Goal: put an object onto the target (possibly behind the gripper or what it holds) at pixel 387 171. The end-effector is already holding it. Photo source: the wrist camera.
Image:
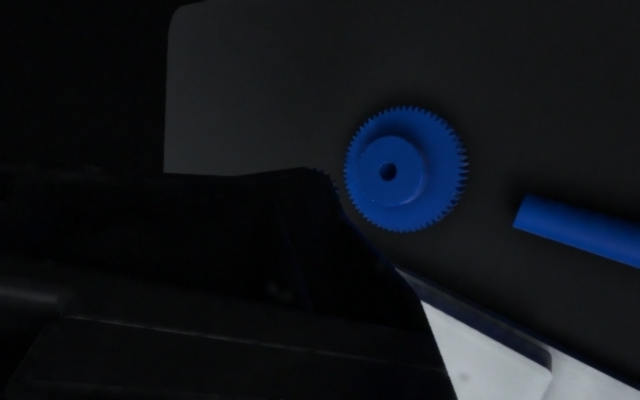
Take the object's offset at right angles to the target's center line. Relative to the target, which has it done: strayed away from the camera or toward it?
away

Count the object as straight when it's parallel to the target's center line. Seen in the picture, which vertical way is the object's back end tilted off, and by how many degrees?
Down, 13°

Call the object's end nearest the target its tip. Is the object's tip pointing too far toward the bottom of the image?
No

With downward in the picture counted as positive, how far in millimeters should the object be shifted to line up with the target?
-7 mm

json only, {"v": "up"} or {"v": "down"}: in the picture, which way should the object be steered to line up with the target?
{"v": "up"}

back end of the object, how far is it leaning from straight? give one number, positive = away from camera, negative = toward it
-7°
